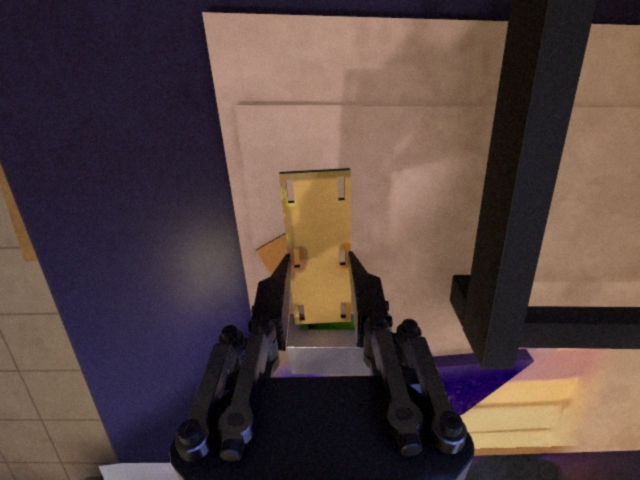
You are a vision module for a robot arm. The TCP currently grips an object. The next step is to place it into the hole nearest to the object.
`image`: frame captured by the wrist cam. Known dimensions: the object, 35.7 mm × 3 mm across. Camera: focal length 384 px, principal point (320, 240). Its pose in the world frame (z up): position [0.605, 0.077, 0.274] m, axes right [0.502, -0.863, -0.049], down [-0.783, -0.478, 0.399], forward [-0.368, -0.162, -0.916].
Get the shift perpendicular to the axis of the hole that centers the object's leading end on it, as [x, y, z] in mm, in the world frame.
[4.8, -8.1, 0.0]

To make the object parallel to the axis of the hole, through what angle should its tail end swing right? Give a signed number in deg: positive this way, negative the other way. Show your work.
Leading end at (322, 321)
50 mm back along its center line: (319, 257)
If it were straight, that would be at (320, 273)
The difference has a component of 1.3 px left
At about 1.78 px/mm, that's 1.3 / 1.78 = 0.7 mm
Its tail end leans asin(0.7 / 50) = 1° that way, so its leading end points right
Answer: +1

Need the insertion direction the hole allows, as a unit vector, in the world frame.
[-0.79, -0.47, -0.40]

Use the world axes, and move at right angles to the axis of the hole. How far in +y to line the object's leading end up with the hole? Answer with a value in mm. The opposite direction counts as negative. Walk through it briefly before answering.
Move right ≈ 9.4 mm, along [0.53, -0.85, -0.04]
Move away from the camera ≈ -0.4 mm, along [0.32, 0.24, -0.92]
y: 9.4 × -0.85 + -0.4 × 0.24 = -8.1 mm
Answer: -8.1

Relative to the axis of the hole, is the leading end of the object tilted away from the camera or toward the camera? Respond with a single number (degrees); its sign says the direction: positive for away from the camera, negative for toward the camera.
-15

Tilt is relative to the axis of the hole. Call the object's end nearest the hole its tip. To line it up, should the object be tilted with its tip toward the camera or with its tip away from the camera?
Tilt it 15° with its tip away from the camera.

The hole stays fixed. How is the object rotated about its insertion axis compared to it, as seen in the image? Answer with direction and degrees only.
counterclockwise 4 degrees

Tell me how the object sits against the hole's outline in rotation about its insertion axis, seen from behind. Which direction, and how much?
Counterclockwise, 4 degrees

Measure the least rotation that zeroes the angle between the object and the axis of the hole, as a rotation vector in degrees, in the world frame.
[8, -12, -1]

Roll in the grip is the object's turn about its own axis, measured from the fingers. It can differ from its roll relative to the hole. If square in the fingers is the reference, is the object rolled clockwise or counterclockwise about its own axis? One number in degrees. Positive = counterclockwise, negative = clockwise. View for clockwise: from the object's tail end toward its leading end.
+2
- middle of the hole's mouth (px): (337, 324)
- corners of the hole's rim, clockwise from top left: (307, 319), (368, 319), (369, 329), (306, 329)
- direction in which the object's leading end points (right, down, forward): [0.04, 0.84, 0.54]
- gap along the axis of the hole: 3.3 mm
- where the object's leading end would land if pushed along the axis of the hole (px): (323, 324)
